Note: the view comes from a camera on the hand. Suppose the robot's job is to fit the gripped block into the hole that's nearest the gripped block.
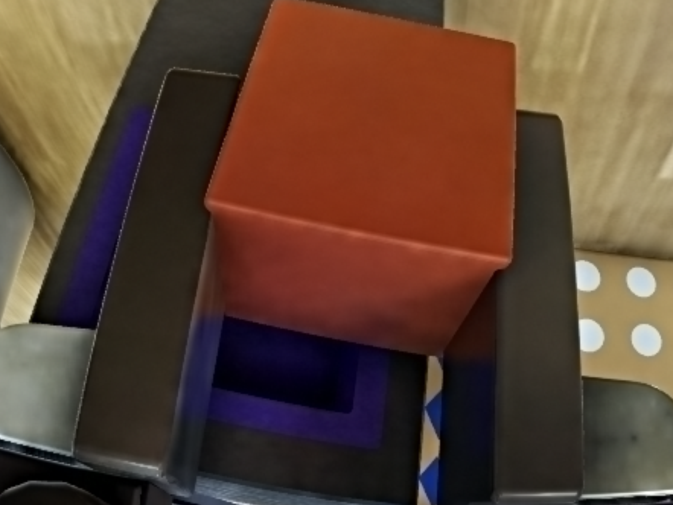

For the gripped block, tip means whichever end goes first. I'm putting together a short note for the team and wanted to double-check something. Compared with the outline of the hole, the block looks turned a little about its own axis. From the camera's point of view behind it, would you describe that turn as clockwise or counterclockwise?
Clockwise

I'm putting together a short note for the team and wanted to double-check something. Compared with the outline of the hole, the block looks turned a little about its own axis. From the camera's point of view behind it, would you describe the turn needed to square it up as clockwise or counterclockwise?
Counterclockwise

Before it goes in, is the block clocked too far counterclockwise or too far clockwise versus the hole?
clockwise

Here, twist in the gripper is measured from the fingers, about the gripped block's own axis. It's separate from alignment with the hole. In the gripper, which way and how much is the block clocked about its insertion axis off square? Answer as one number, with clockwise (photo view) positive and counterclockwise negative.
5°

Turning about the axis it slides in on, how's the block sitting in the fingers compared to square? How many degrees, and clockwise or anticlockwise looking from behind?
5 degrees clockwise

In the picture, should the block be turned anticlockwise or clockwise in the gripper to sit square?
anticlockwise

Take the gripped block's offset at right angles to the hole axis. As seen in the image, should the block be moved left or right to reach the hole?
Left

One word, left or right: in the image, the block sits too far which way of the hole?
right

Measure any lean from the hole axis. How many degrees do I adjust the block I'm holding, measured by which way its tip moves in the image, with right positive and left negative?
-7°

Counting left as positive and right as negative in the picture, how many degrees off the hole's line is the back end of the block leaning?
7°

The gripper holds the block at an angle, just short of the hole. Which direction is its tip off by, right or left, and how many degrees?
Right, 7 degrees

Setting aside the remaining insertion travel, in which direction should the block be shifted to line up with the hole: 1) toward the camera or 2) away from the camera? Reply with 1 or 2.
1

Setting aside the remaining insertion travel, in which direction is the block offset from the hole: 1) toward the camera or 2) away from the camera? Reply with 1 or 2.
2
